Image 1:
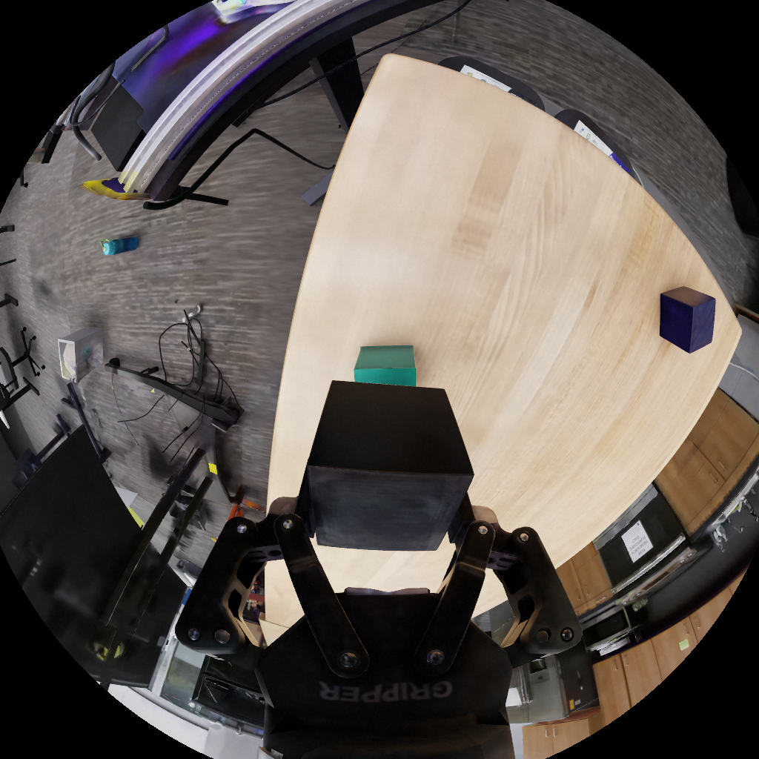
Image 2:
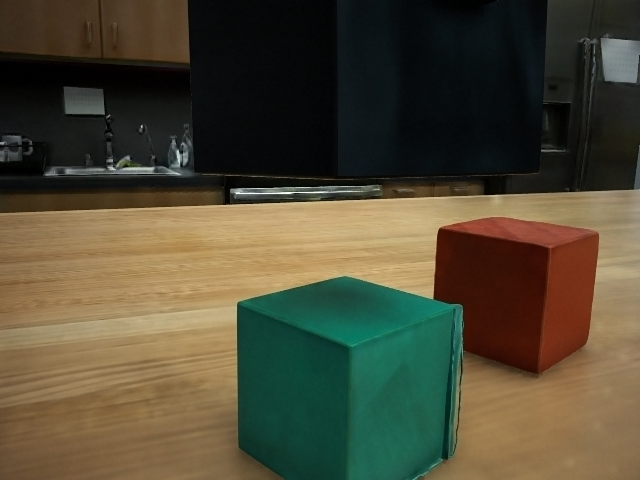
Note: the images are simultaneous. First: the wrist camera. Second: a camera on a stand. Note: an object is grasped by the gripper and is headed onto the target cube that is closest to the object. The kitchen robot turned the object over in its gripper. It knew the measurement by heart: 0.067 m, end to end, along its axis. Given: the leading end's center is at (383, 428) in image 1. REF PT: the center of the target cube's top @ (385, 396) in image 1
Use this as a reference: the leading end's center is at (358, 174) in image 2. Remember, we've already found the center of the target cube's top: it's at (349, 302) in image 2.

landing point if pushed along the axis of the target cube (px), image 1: (386, 399)
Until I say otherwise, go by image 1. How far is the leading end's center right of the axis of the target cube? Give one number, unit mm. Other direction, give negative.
0.4
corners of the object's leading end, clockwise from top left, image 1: (331, 379), (445, 388), (424, 467), (332, 461)
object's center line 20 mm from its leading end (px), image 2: (359, 98)
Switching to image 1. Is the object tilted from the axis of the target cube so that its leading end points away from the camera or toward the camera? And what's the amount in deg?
toward, 1 deg
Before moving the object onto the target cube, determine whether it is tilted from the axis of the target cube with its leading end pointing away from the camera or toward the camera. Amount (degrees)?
toward, 1 deg
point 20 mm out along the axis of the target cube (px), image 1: (384, 412)
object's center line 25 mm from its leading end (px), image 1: (383, 456)
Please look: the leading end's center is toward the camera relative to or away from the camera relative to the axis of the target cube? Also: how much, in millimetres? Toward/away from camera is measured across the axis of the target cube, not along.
away, 2.4 mm
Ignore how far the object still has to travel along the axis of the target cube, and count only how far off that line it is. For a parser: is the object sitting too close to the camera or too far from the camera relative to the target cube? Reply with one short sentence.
It is too far from the camera.
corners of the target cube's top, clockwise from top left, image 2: (234, 300), (347, 273), (463, 305), (351, 346)
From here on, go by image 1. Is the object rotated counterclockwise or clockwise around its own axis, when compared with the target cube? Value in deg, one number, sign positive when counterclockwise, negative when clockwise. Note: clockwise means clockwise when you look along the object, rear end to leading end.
-8
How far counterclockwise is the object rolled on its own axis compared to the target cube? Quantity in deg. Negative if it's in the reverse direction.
-8
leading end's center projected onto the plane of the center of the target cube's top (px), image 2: (354, 301)
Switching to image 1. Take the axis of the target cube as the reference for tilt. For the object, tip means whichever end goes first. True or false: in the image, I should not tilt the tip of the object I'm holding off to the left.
True
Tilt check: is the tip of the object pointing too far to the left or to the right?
left
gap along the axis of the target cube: 35.5 mm
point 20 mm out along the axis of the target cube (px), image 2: (351, 232)
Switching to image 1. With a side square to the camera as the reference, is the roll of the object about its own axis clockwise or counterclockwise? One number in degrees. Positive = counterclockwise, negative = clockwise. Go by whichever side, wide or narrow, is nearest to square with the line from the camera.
-6
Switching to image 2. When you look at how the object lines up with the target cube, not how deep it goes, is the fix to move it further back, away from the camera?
No
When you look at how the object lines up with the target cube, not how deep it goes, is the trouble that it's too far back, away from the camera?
Yes
